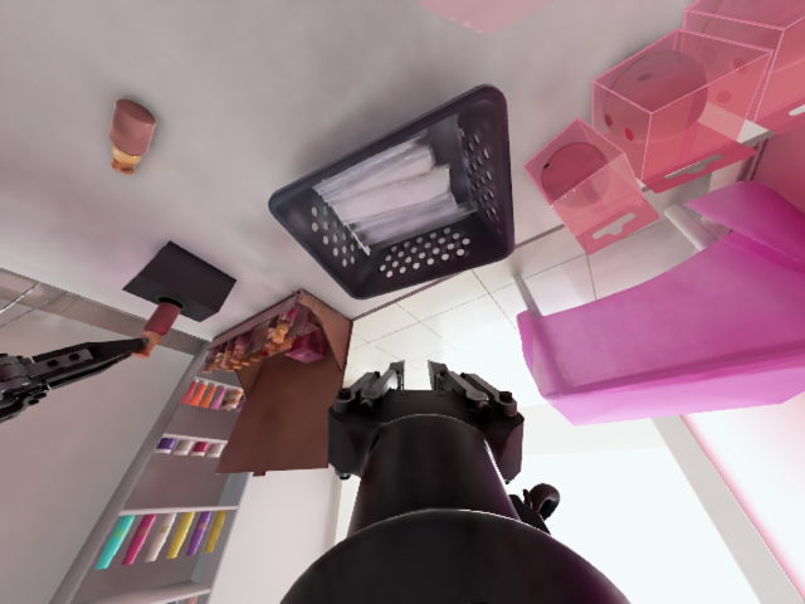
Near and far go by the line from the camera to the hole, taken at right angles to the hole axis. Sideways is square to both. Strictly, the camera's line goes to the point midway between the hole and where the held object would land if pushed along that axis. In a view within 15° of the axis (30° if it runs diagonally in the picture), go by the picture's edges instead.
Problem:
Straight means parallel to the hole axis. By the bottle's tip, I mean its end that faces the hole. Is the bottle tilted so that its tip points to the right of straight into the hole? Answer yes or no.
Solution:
no
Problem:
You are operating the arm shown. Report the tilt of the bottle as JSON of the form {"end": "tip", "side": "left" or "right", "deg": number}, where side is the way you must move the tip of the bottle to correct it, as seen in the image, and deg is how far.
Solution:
{"end": "tip", "side": "right", "deg": 3}
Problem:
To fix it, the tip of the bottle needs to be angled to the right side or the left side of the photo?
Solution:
It needs to be angled to the right side.
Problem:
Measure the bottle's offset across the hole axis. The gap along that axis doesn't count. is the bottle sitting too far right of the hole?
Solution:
yes
